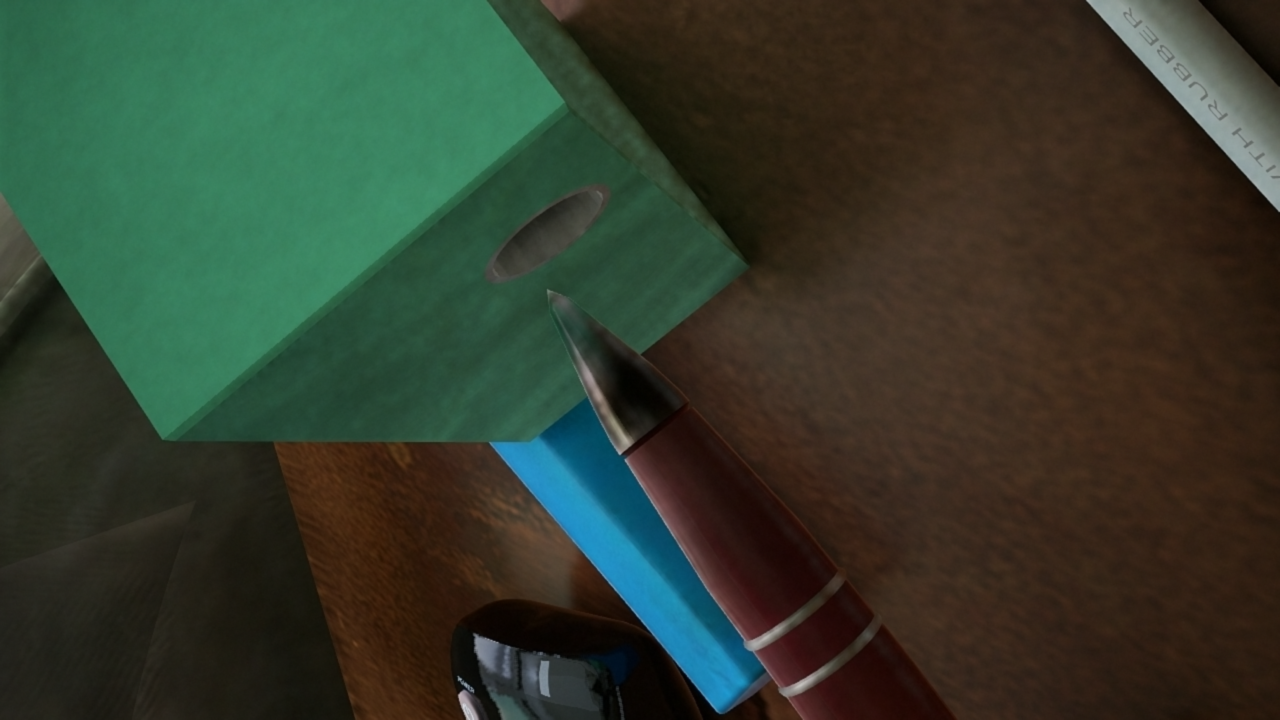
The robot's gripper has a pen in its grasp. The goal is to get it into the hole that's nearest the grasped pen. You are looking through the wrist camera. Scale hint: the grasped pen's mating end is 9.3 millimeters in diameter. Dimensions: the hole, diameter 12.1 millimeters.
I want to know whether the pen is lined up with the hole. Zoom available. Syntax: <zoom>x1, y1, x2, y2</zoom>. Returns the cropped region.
<zoom>280, 110, 710, 540</zoom>
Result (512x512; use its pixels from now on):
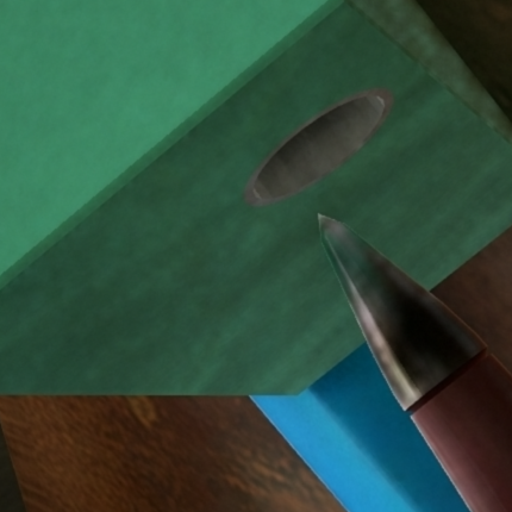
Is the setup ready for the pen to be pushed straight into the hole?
No. Tilt the pen's rear end 7° toward the viewer, pivoting on its leading end. Shift the pen 3.1 mm to the right and 4.6 mm toward the viewer. Then push it straight in.
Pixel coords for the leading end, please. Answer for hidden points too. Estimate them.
(317, 213)
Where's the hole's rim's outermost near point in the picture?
(305, 127)
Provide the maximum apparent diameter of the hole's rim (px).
161 px
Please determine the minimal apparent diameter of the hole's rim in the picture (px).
49 px
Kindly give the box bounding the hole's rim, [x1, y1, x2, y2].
[252, 95, 384, 199]
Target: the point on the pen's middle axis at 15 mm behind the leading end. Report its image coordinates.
(435, 364)
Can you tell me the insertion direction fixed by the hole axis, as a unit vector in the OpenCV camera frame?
[-0.59, -0.79, 0.19]
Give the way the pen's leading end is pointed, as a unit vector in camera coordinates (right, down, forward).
[-0.61, -0.79, 0.07]
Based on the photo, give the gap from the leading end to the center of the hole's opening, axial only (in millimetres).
2.7 mm
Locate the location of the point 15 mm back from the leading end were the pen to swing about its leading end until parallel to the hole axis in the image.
(430, 365)
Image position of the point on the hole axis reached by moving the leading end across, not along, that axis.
(340, 176)
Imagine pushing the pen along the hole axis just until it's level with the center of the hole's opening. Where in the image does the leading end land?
(298, 186)
